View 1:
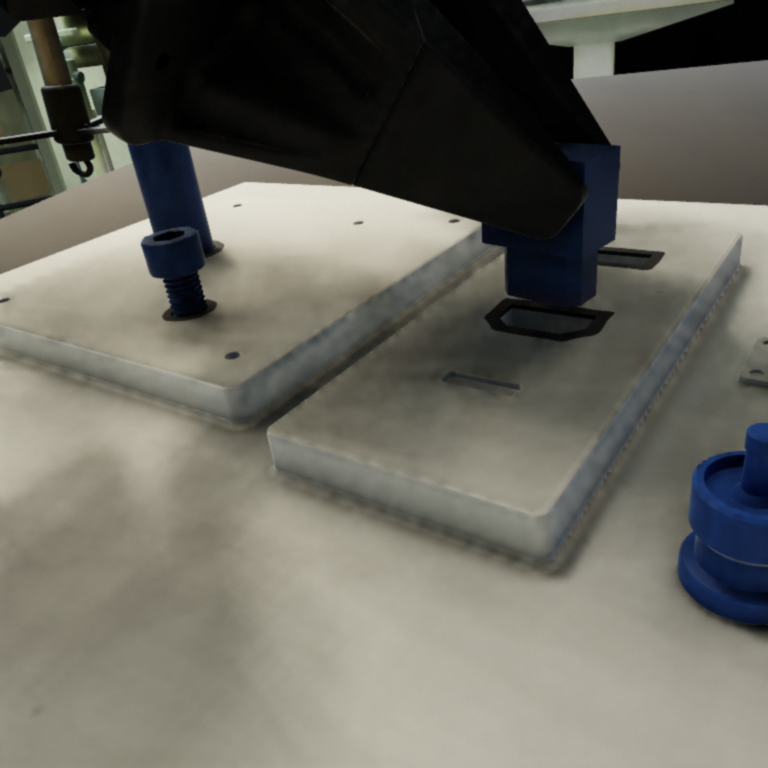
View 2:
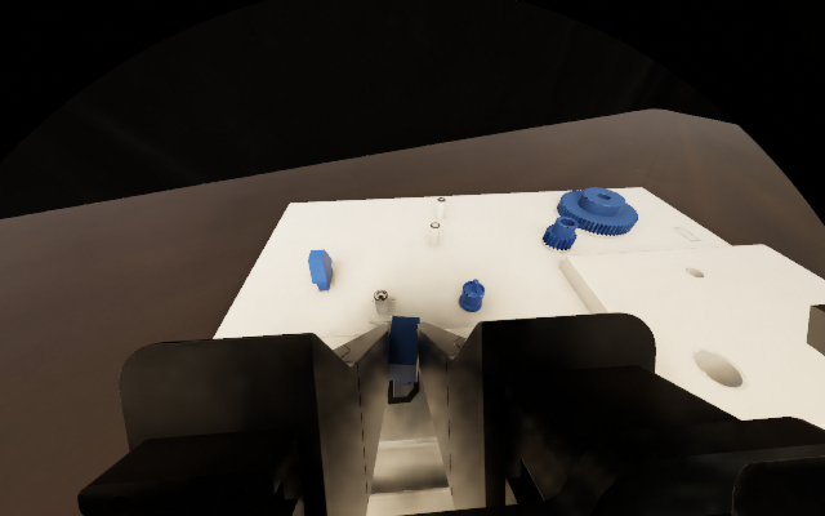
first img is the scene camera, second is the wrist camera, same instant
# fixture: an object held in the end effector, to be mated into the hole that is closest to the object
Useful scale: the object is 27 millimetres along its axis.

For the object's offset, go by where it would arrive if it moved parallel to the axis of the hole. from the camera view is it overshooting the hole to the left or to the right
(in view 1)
to the right
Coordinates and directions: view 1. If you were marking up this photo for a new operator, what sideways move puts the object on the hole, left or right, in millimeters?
Left, 1 mm
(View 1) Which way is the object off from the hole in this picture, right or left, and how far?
Right, 1 mm
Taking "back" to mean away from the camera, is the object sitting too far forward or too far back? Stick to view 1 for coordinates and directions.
too far forward
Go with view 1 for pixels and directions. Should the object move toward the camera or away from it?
away
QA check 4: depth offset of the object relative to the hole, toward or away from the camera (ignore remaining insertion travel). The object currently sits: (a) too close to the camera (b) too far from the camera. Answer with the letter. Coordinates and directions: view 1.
a
